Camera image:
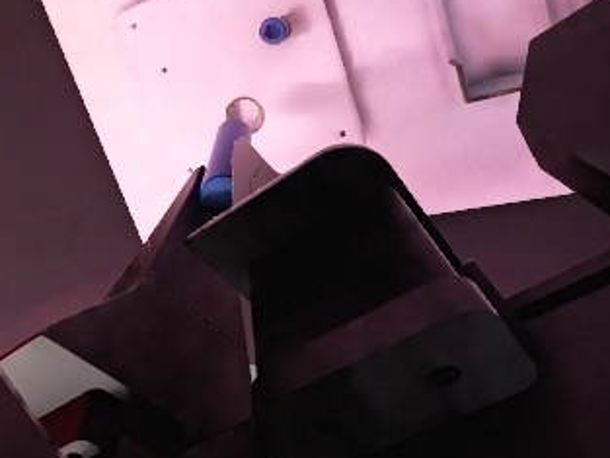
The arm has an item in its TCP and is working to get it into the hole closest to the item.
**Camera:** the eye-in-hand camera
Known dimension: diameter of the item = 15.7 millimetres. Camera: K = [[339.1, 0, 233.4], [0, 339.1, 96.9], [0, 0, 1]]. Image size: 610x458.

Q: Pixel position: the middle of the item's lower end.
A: [234, 135]
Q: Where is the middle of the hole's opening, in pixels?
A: [245, 115]
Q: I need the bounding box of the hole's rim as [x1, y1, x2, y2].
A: [228, 99, 261, 132]
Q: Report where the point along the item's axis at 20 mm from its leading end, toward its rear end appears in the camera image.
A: [231, 155]
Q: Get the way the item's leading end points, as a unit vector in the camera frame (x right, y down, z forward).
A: [0.06, -0.28, 0.96]
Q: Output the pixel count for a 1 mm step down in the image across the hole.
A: 1.7
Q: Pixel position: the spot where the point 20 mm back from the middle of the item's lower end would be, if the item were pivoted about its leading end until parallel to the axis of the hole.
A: [220, 152]
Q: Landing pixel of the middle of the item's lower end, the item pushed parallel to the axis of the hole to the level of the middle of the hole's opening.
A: [251, 112]
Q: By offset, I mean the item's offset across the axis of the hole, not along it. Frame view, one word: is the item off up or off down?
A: up
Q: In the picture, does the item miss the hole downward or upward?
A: It misses upward in the picture.
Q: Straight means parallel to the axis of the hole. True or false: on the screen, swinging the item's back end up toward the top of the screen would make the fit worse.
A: False
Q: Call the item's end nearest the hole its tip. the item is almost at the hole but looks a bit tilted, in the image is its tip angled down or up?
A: its tip is angled up.
